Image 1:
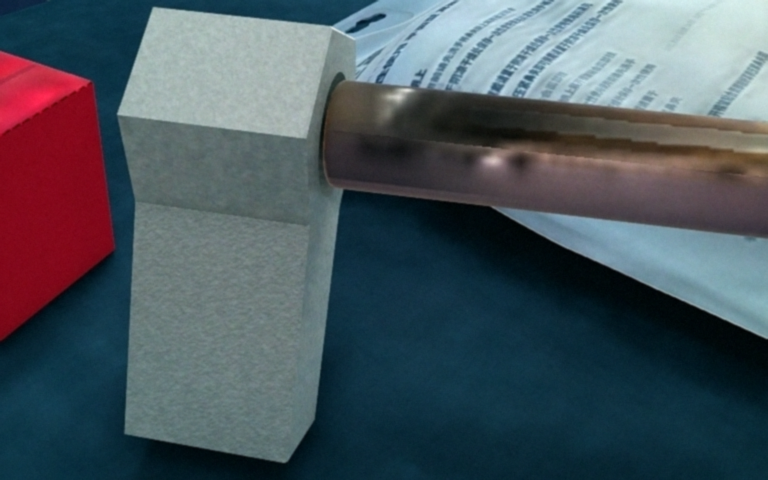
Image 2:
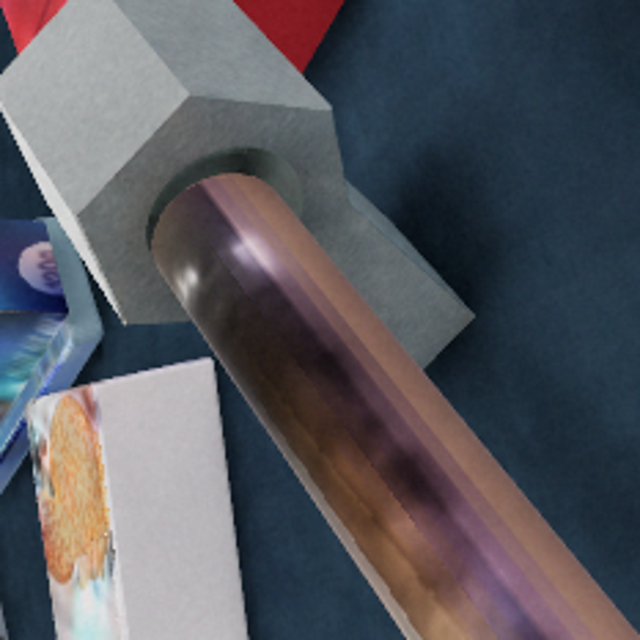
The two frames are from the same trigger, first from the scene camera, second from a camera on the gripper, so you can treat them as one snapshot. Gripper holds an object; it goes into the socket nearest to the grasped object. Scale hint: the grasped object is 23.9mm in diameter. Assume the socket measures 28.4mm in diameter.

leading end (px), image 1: [334, 133]
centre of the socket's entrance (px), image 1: [334, 135]
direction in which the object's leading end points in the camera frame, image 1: [-0.98, -0.12, 0.13]
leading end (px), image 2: [217, 229]
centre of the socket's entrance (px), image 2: [228, 219]
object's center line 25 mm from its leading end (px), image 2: [283, 318]
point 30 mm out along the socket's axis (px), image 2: [310, 327]
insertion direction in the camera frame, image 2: [-0.58, -0.65, 0.48]
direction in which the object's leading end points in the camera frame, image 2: [-0.58, -0.65, 0.50]
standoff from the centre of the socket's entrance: 0.4 mm
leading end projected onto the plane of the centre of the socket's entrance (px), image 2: [216, 228]
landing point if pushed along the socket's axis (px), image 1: [332, 133]
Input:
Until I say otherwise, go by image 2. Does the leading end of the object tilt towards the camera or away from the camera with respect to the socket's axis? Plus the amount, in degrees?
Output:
away, 1°
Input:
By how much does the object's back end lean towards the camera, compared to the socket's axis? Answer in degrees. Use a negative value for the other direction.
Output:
1
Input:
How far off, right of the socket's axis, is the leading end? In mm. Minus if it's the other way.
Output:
-2.5
